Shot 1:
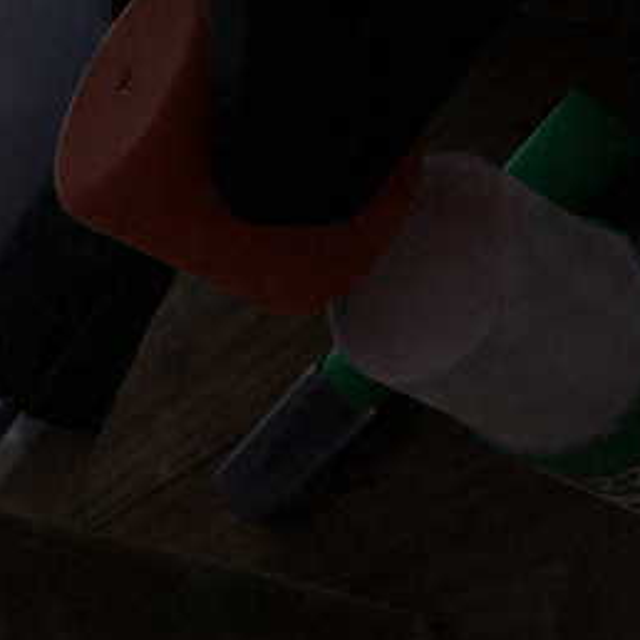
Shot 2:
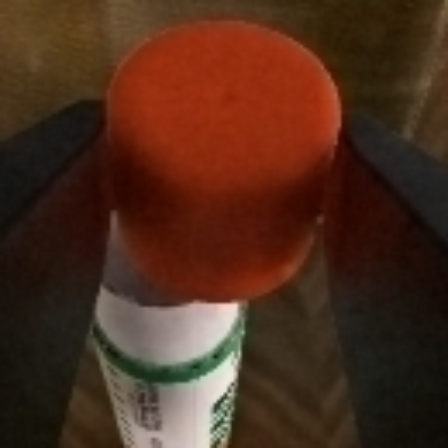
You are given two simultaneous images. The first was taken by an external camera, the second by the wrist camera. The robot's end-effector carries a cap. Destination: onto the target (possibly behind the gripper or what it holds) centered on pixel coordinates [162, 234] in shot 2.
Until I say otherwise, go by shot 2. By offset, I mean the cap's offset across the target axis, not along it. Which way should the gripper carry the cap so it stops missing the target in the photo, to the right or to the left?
It should carry it to the left.

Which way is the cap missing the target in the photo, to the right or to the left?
It's missing it to the right.

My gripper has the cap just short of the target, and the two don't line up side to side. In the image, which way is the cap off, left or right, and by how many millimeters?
Right, 7 mm

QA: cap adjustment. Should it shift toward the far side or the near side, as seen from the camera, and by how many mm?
Far side, 2 mm

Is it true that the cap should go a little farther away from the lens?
Yes
